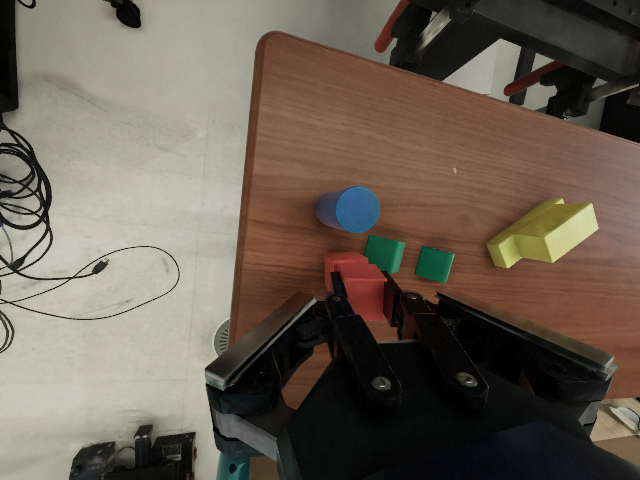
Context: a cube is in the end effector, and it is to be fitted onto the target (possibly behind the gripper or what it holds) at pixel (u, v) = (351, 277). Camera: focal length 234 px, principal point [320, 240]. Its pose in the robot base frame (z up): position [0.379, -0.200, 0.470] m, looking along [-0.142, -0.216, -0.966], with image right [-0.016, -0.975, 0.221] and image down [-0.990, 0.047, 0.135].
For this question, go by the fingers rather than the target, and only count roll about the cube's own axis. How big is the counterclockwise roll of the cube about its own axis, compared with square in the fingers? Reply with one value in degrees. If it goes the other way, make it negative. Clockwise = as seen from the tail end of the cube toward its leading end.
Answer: -4

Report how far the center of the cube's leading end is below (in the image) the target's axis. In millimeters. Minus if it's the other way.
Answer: 1.4

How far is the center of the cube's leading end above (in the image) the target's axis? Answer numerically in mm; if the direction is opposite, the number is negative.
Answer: -1.4

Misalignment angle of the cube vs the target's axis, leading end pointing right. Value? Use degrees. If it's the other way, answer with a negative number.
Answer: 11

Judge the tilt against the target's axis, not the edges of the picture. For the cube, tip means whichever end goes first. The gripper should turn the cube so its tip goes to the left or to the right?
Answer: So the tip goes to the left.

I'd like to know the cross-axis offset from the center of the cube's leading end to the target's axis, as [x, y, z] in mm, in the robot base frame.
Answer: [1.4, 0.7, 0.0]

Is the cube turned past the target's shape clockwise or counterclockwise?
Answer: clockwise

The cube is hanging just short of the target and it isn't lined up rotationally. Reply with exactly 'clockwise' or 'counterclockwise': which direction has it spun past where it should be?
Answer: clockwise

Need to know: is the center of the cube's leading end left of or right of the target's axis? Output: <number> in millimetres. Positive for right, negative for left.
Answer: 0.7

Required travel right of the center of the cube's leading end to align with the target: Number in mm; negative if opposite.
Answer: -0.7

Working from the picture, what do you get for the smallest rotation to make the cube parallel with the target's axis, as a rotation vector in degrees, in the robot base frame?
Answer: [11, 5, 0]

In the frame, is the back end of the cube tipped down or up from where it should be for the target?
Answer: down

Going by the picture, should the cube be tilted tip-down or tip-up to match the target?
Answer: tip-down

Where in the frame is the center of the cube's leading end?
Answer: [355, 281]

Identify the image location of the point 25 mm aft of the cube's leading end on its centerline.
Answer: [361, 296]

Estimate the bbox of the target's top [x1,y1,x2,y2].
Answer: [333, 257, 368, 297]

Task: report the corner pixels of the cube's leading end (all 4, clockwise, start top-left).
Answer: [337, 262], [375, 263], [371, 299], [335, 298]

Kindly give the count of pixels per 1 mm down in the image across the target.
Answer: 1.2

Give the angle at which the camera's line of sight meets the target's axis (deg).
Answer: 26°

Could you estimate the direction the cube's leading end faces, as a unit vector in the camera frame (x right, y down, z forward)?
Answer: [-0.03, -0.23, 0.97]

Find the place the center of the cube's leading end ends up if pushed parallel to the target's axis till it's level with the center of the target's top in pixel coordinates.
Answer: [352, 279]
